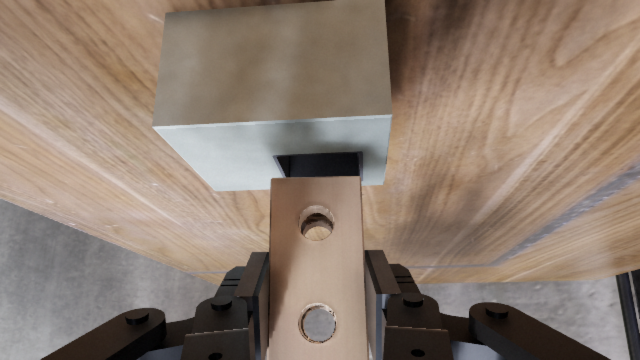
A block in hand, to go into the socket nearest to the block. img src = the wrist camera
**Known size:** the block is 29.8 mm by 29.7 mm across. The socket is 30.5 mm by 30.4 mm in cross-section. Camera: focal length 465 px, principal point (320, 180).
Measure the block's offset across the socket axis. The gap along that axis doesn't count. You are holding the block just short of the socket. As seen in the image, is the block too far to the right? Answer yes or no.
No
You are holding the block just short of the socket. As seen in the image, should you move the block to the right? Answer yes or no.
Yes
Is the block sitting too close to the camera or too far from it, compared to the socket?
Too close
